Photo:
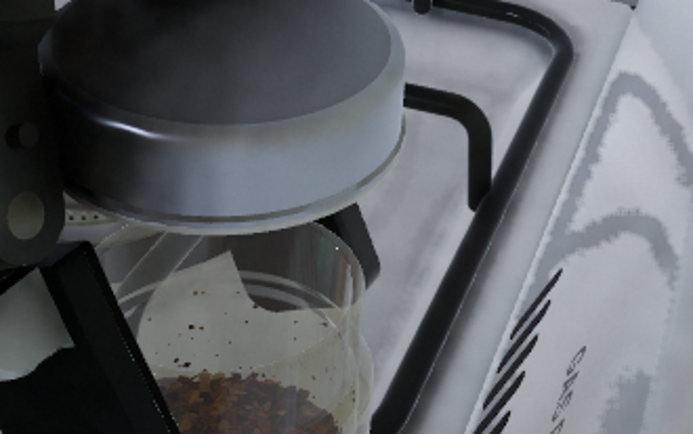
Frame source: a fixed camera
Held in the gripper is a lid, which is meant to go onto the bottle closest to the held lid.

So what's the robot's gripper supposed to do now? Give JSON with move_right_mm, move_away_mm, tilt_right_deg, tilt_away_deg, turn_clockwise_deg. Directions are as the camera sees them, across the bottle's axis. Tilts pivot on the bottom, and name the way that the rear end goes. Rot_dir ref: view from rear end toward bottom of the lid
{"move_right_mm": -0.1, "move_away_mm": 0.0, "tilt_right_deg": 1, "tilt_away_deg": 1, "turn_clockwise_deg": 0}
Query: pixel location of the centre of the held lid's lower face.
(225, 130)
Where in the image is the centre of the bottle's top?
(221, 283)
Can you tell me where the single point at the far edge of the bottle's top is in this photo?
(223, 201)
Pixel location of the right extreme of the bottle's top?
(366, 279)
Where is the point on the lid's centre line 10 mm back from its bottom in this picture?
(226, 63)
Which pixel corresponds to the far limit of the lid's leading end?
(227, 42)
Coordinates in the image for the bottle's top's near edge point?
(219, 380)
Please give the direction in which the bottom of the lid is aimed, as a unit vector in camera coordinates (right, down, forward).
[-0.14, 0.87, 0.47]
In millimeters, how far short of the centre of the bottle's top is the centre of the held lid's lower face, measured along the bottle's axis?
24.8 mm
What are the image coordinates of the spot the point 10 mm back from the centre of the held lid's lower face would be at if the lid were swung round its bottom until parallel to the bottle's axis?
(227, 62)
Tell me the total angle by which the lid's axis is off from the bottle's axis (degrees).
1.2
